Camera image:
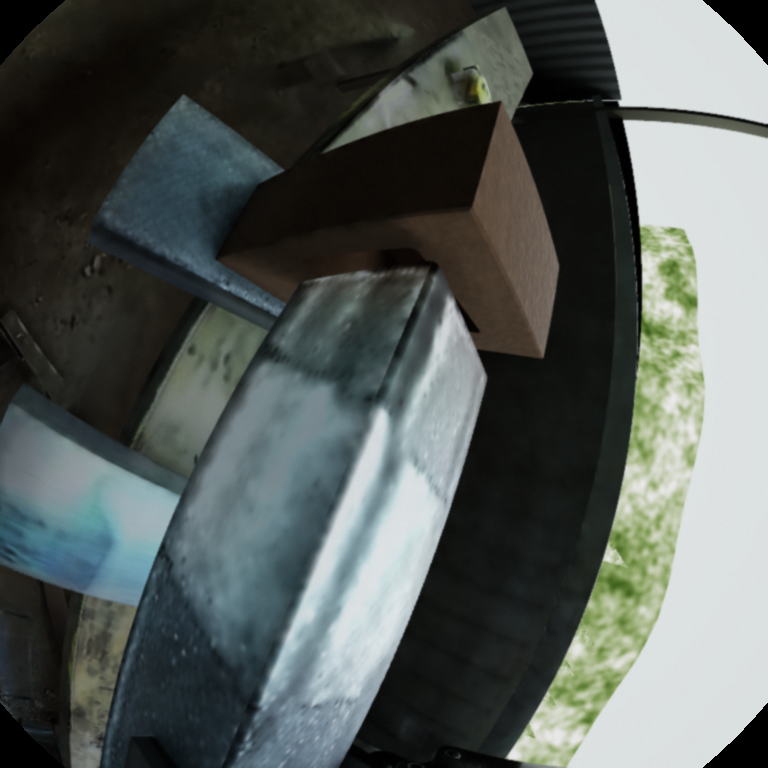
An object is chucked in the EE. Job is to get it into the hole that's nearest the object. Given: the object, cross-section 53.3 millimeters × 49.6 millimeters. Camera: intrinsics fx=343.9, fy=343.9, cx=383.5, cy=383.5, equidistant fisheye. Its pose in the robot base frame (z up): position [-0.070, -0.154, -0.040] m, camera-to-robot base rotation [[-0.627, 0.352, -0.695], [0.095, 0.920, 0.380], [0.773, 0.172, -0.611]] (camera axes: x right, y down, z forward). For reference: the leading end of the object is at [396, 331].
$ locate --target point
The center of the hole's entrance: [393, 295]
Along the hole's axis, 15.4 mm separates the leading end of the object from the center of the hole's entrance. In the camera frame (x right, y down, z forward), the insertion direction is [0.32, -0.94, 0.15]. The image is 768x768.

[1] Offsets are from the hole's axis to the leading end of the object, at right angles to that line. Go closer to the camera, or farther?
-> Farther.
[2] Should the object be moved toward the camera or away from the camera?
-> away from the camera
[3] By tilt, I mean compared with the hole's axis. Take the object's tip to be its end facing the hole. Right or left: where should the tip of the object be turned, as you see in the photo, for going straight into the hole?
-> left
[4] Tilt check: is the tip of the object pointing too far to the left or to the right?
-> right
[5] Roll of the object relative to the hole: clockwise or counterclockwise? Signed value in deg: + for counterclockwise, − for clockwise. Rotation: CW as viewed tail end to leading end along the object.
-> -1
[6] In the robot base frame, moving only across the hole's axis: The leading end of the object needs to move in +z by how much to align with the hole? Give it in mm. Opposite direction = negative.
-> -9.8
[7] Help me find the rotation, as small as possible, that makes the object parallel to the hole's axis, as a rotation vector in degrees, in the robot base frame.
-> [-6, 5, 15]
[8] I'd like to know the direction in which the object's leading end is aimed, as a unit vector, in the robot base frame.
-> [-0.80, -0.58, -0.13]
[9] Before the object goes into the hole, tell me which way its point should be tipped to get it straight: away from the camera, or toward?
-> Toward
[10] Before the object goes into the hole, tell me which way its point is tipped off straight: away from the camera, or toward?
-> Away
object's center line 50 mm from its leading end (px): [335, 475]
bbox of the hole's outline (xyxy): [299, 247, 481, 333]
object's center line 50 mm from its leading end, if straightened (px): [345, 479]
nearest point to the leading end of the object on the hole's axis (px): [379, 333]
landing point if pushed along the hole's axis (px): [410, 291]
